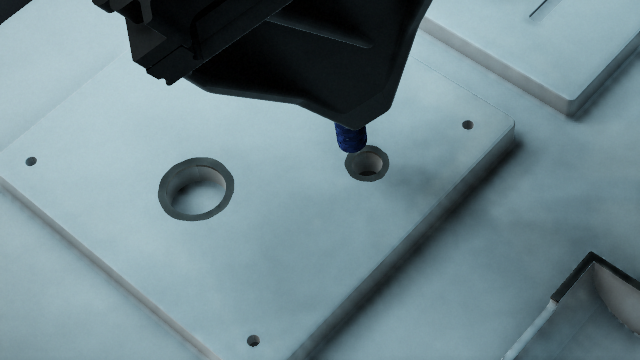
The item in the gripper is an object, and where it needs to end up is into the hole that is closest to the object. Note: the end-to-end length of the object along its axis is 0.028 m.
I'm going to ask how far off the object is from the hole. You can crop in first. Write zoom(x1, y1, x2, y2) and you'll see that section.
zoom(300, 120, 410, 230)
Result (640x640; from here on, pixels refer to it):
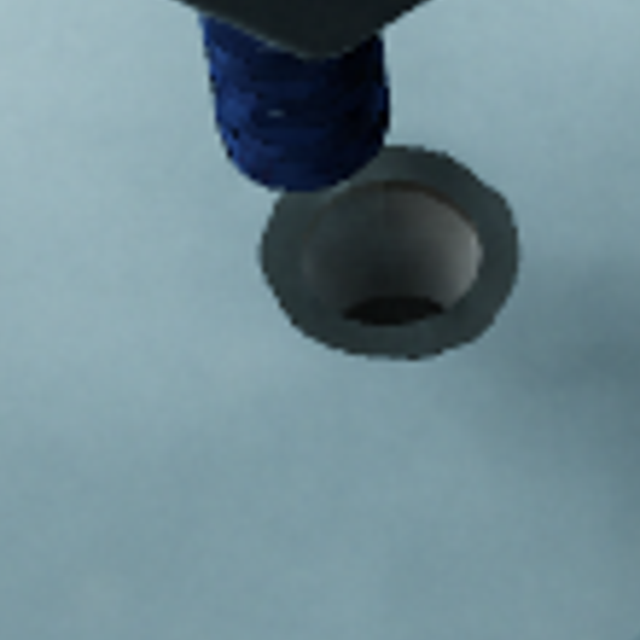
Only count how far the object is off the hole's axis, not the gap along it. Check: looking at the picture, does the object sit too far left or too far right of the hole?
Too far left
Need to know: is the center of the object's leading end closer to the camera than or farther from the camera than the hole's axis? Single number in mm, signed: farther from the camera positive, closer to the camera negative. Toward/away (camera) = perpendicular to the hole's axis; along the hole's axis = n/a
-1
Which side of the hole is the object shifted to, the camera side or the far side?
The camera side, 1 mm.
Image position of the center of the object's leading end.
(304,121)
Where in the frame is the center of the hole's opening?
(390,252)
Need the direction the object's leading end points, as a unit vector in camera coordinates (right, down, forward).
[0.11, 0.54, 0.83]
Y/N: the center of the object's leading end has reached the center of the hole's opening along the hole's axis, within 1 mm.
no
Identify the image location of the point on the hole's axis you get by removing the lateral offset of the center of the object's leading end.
(381,101)
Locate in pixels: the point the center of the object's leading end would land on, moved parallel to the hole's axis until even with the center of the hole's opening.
(315,272)
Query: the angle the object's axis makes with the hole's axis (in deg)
3°
